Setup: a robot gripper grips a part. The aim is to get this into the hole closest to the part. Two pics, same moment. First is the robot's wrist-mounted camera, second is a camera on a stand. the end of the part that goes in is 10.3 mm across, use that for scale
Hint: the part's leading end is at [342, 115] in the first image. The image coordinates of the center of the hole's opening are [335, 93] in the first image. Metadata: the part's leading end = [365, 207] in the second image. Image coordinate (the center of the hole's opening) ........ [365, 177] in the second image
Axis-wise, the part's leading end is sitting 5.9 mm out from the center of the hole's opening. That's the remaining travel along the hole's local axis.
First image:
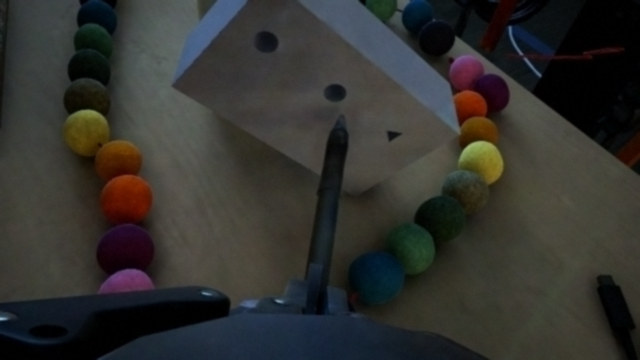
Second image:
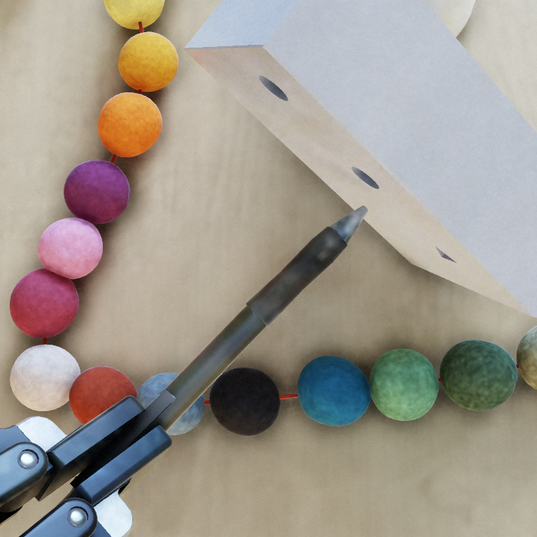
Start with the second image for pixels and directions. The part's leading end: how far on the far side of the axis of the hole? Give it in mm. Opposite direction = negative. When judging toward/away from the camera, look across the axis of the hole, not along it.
+8.0

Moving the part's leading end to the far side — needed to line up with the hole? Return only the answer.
no

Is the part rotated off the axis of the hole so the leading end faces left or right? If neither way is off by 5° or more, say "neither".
right

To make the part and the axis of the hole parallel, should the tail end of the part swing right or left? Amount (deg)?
right, 6°

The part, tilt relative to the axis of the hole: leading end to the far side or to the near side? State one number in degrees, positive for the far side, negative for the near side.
-1
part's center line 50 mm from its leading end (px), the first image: [329, 196]
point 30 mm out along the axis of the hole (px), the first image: [334, 138]
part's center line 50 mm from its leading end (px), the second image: [257, 316]
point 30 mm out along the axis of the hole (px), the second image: [306, 251]
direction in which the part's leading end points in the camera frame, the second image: [0.70, -0.71, 0.03]
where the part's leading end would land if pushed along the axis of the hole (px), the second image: [376, 193]
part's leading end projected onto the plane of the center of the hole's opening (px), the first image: [342, 107]
